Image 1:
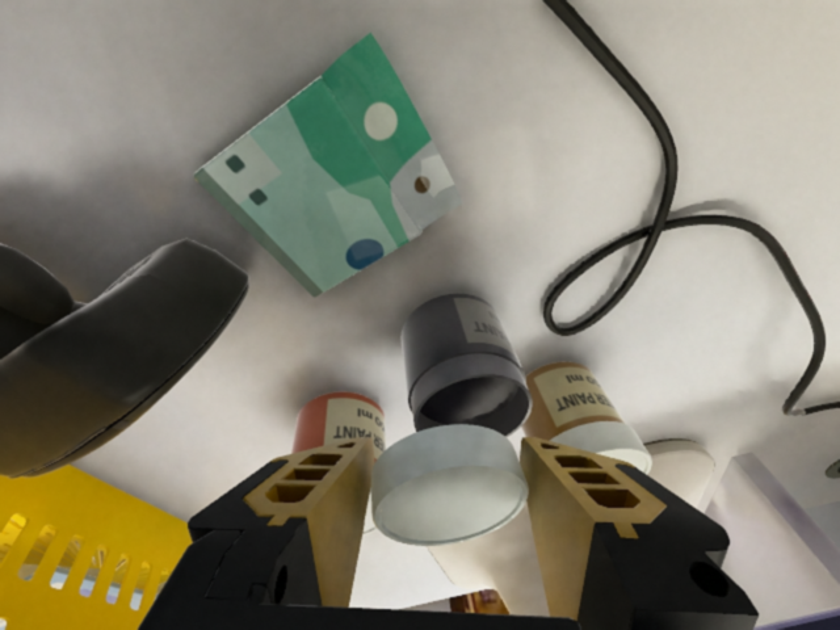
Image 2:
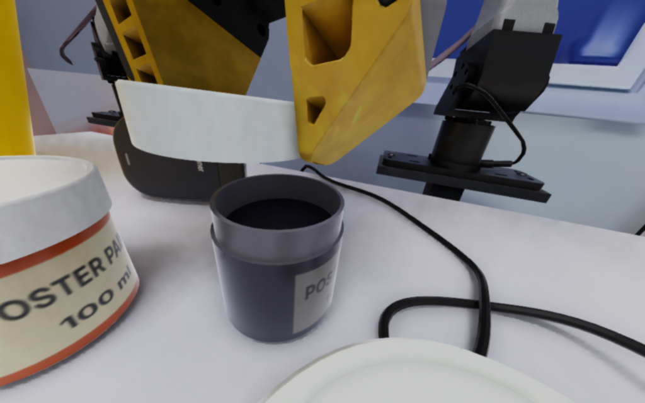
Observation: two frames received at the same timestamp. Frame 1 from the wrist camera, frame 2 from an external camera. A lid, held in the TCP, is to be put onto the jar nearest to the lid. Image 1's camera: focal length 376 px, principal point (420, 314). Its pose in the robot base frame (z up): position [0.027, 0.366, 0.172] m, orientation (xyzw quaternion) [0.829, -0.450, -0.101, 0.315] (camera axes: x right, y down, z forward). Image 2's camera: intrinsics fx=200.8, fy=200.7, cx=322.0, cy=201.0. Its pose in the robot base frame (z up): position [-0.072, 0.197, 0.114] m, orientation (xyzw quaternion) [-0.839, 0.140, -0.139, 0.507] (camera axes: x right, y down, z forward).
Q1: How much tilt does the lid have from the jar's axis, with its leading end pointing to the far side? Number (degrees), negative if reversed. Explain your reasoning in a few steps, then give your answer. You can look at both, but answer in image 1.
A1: If it were straight, the lid would be seen about 61° from end-on
It's seen about 59° from end-on
Its back end leans 61 - 59 = 2° to the near side, so its leading end points to the far side
Answer: +2
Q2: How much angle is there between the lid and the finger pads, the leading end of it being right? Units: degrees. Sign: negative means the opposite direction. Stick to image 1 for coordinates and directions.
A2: -10
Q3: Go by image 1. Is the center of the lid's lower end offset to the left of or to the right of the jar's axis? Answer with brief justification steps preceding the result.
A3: Leading end at (444, 469), jar at (473, 415)
Gap along the axis ≈ 17.7 mm
Pushed straight on, it lands at (437, 429)
Its miss has a component of 38.4 px left
Scale that way ≈ 2.45 px/mm
Offset = 38.4 / 2.45 = 15.7 mm
Answer: left
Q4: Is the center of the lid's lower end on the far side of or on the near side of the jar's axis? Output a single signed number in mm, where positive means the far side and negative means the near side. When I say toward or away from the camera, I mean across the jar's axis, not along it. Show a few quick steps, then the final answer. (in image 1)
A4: Image 1: leading end at (444, 469), jar at (473, 415)
Image 2: leading end at (236, 143), jar at (281, 195)
Let g be the gap along the axis, d the offset away from image 1's camera, and s the offset to the right in image 1
s ≈ -15.6 mm
In image 1 it looks 16.1 mm out along the axis: 0.82 g + 0.57 d + 0.03 s = 16.1
In image 2 it looks 18.2 mm out along the axis: 0.9 g - 0.36 d - 0.23 s = 18.2
Solving: g = 17.7 mm, d = 3.6 mm
Answer: +3.6
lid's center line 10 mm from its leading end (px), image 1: (449, 495)
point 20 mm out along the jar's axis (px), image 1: (485, 461)
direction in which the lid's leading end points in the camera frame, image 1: [-0.12, -0.59, 0.80]
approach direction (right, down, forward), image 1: [-0.12, -0.61, 0.78]
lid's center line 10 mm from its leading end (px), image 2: (234, 111)
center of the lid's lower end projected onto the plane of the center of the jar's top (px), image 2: (241, 189)
